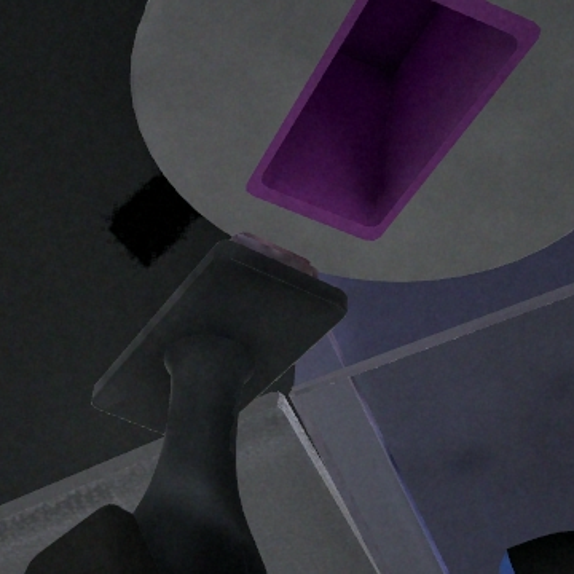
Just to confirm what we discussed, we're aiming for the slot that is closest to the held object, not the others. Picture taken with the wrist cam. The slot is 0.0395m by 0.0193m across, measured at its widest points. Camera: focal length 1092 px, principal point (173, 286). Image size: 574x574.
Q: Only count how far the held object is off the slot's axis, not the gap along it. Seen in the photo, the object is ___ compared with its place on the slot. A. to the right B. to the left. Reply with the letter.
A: B
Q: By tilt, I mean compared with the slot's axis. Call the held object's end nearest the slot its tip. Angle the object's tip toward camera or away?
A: toward
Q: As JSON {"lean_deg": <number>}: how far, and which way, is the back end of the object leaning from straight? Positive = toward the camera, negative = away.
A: {"lean_deg": 2}
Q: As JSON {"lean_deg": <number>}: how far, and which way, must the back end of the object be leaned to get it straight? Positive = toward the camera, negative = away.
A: {"lean_deg": -2}
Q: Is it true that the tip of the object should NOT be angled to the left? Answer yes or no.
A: yes
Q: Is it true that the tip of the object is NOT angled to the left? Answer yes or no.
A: no
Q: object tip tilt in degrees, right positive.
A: -5
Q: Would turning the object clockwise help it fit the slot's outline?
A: No.
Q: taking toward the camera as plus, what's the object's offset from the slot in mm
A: -18 mm
